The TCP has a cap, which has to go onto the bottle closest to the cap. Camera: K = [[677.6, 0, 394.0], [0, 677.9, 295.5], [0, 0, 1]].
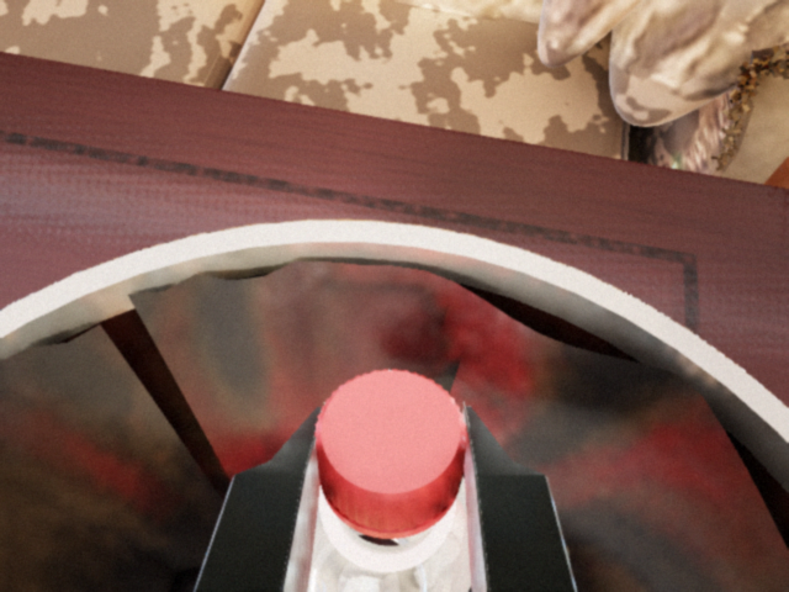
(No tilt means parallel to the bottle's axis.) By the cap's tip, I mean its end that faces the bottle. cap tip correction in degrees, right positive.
-3
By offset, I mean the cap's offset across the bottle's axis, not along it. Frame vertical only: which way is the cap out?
Toward the top
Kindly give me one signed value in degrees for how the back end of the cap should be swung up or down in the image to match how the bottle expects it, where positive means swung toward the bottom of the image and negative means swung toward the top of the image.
+12°
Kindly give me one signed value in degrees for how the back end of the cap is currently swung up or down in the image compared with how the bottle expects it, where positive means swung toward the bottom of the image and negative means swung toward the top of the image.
-12°
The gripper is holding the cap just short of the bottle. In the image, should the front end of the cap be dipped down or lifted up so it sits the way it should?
up
